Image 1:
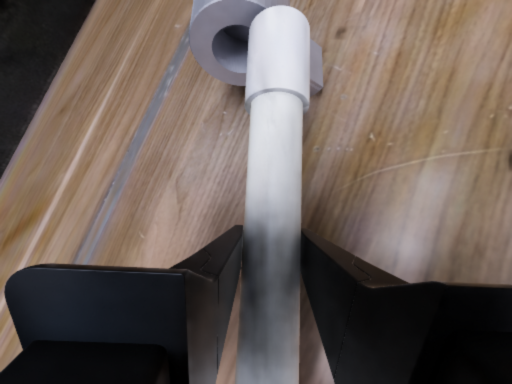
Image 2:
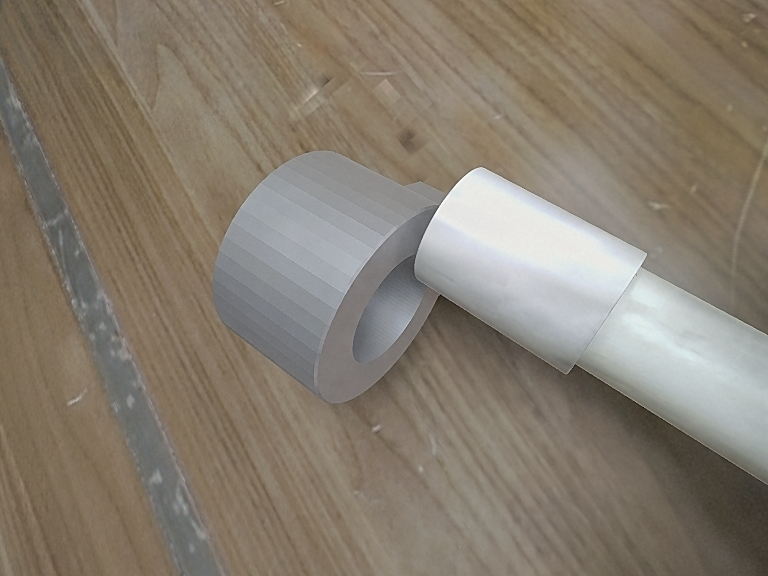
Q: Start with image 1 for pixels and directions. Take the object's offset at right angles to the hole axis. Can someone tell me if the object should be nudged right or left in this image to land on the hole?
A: It should be nudged left.
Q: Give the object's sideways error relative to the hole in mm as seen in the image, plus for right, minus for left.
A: +22.8 mm
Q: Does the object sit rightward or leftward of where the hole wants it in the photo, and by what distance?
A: Rightward, 22.8 mm
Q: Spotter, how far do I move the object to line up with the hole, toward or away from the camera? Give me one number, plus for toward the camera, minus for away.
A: -15.8 mm
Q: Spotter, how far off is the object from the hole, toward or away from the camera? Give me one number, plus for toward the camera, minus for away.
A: +15.8 mm
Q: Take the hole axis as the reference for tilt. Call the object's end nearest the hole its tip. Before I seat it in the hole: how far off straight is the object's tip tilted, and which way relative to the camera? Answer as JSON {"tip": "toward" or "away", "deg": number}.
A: {"tip": "toward", "deg": 4}
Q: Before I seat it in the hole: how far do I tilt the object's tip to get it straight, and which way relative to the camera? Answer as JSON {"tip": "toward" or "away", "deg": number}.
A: {"tip": "away", "deg": 4}
